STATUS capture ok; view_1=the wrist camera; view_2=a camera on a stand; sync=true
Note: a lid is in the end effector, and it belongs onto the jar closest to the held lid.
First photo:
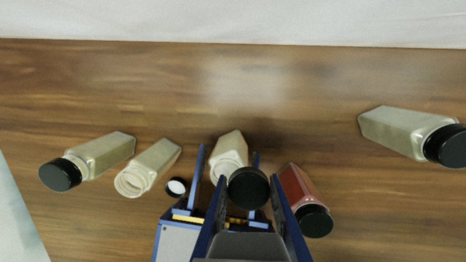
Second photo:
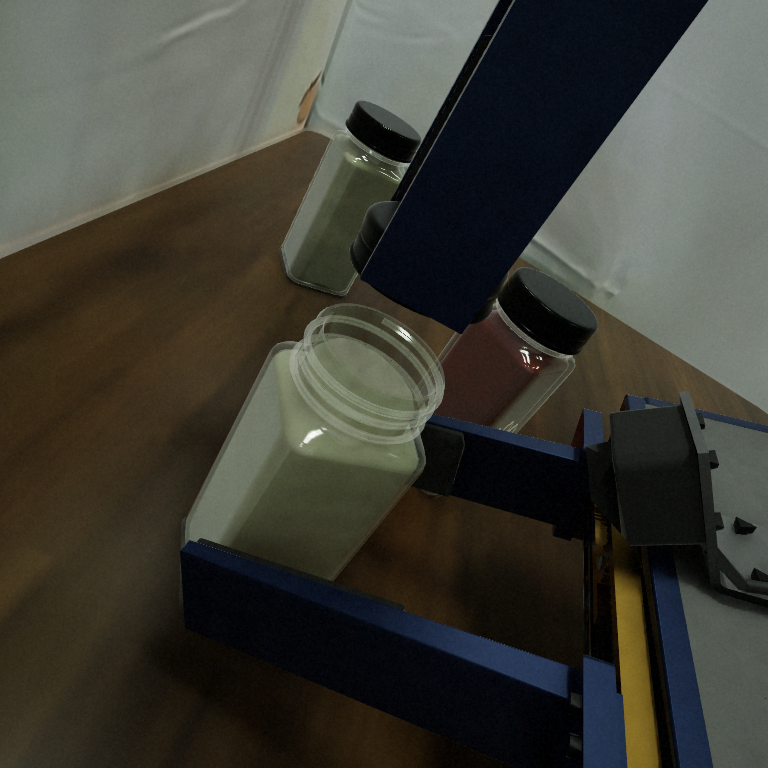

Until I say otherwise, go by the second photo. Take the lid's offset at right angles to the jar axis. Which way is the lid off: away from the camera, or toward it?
away
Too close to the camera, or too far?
Too far.
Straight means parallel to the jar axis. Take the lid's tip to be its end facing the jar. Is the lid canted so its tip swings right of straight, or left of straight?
Right
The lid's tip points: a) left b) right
b
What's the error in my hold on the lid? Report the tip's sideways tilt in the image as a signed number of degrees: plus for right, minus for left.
7°
